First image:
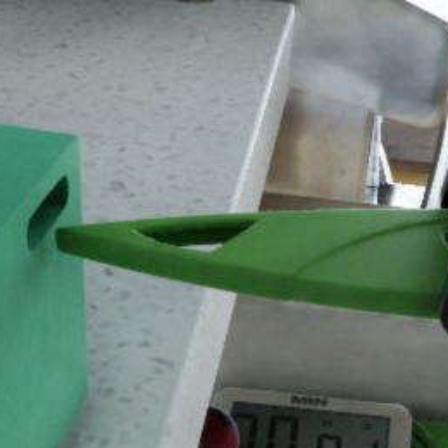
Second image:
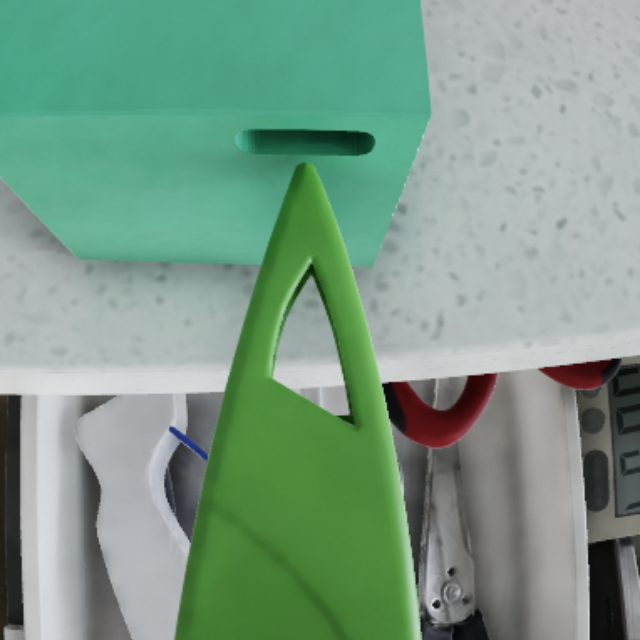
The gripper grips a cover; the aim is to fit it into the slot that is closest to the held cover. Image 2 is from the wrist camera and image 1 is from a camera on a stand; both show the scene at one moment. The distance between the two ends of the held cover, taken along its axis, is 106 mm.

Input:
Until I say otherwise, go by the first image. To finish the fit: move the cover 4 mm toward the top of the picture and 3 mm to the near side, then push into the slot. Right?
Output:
No. Tilt the cover's tail end 5° toward the bottom of the picture and 4° to the far side, pivoting on its leading end. Then make that move, and guide it straight in.
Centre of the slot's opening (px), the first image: (48, 212)
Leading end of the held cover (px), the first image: (58, 239)
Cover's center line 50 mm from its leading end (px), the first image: (377, 260)
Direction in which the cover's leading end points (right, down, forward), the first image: [-1.00, -0.06, 0.05]
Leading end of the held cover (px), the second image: (305, 170)
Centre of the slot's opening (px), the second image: (305, 142)
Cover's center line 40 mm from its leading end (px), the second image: (294, 524)
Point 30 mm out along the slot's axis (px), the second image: (299, 416)
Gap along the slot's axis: 1 mm
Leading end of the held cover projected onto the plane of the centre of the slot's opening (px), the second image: (305, 161)
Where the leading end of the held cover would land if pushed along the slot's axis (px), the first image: (50, 238)
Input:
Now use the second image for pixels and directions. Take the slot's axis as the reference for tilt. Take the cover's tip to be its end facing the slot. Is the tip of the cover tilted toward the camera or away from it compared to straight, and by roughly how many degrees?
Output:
Away from the camera, 6°
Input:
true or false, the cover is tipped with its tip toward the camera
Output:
false
